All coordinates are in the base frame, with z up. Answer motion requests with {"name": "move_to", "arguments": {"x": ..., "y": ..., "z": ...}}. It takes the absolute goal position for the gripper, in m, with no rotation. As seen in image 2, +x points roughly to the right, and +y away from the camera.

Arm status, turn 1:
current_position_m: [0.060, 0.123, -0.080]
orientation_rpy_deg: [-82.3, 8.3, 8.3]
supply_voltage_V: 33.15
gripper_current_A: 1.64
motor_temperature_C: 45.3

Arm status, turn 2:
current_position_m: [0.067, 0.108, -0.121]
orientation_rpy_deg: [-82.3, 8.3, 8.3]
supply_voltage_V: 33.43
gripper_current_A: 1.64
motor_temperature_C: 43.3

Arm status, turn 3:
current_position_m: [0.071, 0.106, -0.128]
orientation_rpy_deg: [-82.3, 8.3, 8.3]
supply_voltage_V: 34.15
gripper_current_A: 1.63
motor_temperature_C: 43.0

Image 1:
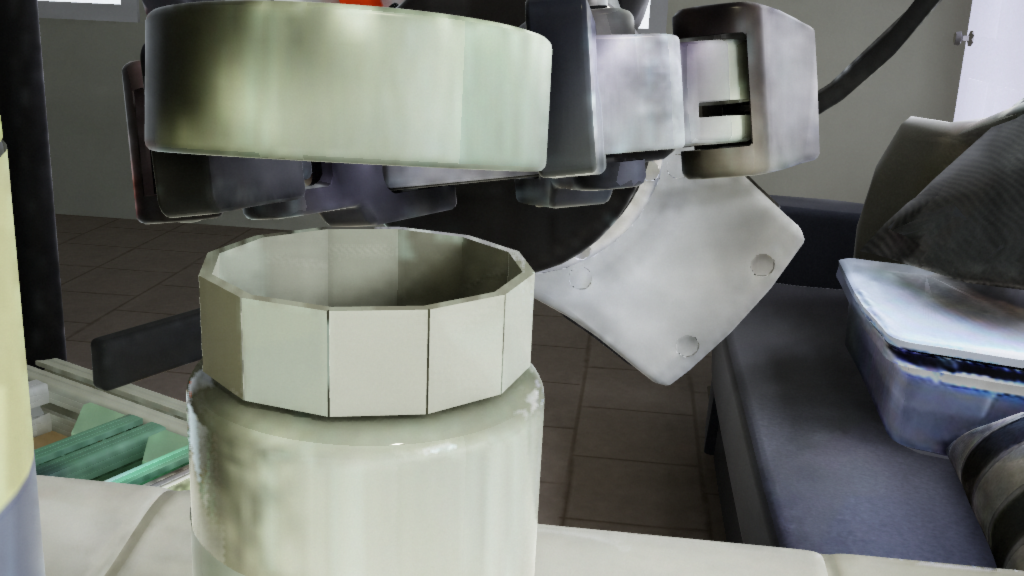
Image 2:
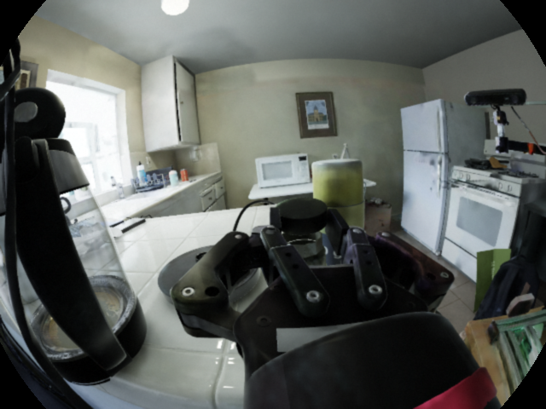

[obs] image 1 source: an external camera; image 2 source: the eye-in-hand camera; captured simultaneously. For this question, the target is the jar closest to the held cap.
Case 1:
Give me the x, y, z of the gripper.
[0.071, 0.106, -0.128]

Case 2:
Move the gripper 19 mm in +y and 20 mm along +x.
{"name": "move_to", "arguments": {"x": 0.091, "y": 0.125, "z": -0.128}}
